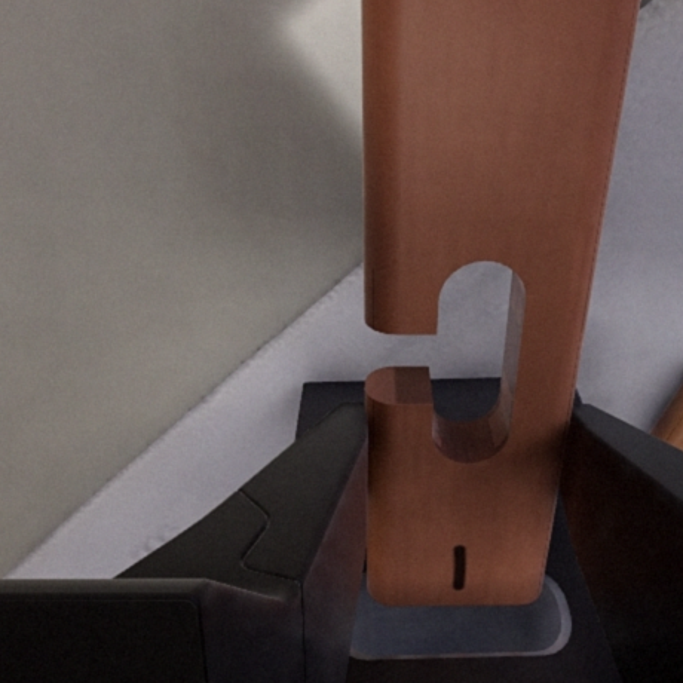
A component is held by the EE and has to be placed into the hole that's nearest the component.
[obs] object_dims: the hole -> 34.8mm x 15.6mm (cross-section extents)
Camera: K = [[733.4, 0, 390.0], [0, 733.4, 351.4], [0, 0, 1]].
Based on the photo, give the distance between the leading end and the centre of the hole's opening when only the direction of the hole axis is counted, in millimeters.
1.0 mm

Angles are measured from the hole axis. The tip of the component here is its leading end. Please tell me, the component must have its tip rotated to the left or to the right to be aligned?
To the right.

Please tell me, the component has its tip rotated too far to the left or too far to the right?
Too far to the left.

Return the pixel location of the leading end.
(453, 582)

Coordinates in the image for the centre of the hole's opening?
(450, 611)

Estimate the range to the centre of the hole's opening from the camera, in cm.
12.5 cm

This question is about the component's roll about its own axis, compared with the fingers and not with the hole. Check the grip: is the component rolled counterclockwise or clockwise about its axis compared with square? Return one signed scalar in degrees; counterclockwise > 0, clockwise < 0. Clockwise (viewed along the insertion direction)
0

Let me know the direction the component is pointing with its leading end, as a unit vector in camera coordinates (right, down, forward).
[-0.01, 0.86, 0.51]

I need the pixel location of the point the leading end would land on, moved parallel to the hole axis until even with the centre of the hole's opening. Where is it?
(453, 586)

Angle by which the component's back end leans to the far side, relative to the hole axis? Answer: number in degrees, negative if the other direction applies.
1

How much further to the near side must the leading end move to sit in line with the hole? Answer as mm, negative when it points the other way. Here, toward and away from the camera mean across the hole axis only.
5.1

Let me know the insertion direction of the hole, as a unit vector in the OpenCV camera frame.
[0.02, 0.85, 0.52]
